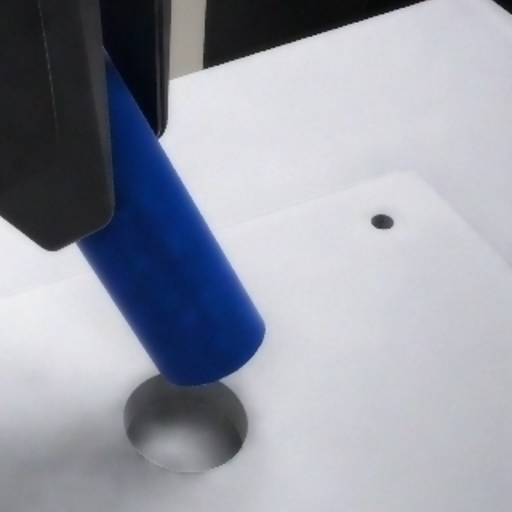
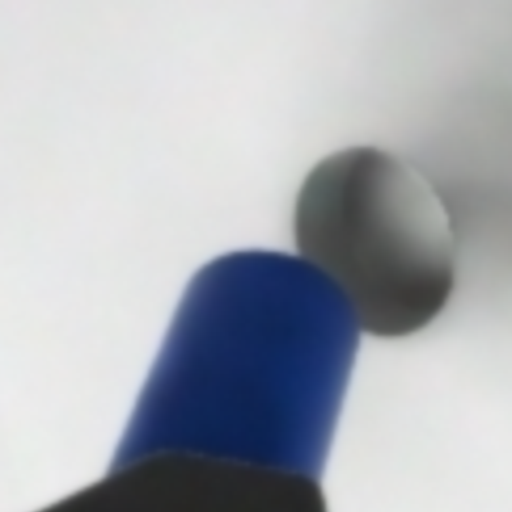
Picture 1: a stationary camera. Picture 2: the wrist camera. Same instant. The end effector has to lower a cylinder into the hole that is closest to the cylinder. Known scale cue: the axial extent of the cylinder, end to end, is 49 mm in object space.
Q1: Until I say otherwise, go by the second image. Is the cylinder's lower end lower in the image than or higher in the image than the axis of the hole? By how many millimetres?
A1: 2.8 mm lower
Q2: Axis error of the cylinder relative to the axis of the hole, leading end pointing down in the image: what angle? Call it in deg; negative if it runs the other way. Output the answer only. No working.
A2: -26
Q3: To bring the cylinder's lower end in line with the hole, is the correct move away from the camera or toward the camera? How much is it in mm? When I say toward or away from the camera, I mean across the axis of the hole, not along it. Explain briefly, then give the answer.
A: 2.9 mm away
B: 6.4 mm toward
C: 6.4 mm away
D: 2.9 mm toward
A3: The second image: leading end at [269, 323], hole at [371, 242]
The first image: leading end at [211, 347], hole at [184, 419]
Let g be the gap along the axis, d the offset away from the second image's camera, and s the offset downward in the second image
s ≈ 2.8 mm
In the second image it looks 10.7 mm out along the axis: 0.64 g + 0.77 d - 0.01 s = 10.7
In the first image it looks 3.2 mm across the axis (right is positive): 0.78 d - 0.63 s = 3.2
Solving: g = 9.1 mm, d = 6.4 mm
=> B
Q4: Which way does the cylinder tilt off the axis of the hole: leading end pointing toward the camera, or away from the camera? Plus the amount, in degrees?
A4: 16° away
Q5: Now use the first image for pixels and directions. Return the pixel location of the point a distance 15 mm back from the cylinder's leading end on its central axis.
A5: [162, 268]
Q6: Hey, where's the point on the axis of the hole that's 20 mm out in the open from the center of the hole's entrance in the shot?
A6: [188, 331]
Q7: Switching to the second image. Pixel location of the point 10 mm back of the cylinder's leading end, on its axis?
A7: [244, 394]
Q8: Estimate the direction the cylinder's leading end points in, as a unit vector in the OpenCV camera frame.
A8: [0.18, -0.55, 0.82]
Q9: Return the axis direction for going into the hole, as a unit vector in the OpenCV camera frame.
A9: [0.61, -0.26, 0.75]
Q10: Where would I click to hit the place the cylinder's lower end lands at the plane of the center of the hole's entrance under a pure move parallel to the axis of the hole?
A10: [334, 293]
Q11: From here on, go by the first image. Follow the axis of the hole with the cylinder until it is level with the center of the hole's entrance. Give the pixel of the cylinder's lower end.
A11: [208, 386]
